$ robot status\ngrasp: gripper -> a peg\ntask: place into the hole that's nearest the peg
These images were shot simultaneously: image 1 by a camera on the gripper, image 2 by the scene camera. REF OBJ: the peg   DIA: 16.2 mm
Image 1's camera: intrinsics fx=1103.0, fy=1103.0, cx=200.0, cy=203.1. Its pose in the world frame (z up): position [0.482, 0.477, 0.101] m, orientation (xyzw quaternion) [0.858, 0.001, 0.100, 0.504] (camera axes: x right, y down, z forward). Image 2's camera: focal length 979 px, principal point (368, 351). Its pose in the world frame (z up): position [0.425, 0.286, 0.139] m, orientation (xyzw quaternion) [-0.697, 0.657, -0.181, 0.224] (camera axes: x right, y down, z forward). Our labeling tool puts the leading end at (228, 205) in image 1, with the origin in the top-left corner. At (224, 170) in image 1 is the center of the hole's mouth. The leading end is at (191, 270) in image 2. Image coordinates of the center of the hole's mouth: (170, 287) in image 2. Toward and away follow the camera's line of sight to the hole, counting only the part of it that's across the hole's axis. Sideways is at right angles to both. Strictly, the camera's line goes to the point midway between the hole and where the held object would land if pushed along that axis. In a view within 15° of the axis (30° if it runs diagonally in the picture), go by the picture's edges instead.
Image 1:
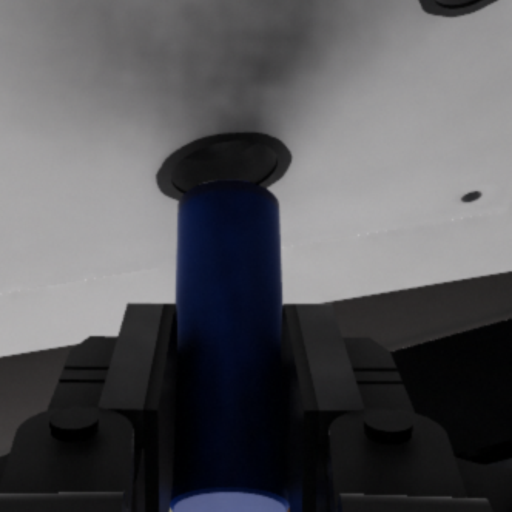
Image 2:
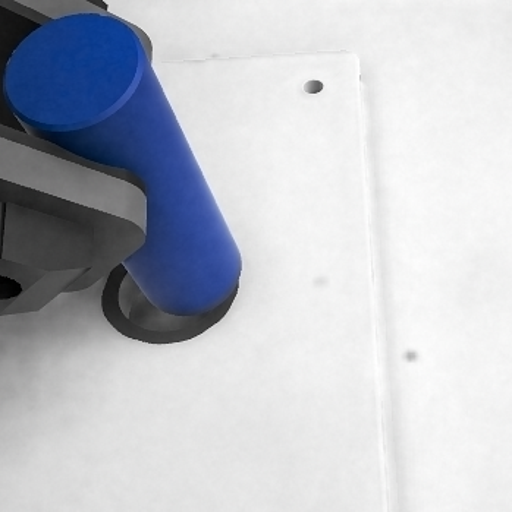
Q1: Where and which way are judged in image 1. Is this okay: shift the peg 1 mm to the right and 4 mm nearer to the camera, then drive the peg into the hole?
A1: Not yet. Swing the peg's rear end 10° to the right and 5° further from the camera, pivoting on its leading end. Then make that move, and push it straight in.
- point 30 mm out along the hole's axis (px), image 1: (262, 346)
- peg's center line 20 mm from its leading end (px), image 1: (228, 318)
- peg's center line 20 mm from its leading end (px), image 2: (152, 204)
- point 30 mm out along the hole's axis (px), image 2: (124, 153)
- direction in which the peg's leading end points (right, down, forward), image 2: [0.11, 0.38, 0.92]
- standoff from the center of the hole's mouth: 4 mm
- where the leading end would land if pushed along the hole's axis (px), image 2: (196, 286)
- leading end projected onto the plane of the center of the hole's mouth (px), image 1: (223, 183)
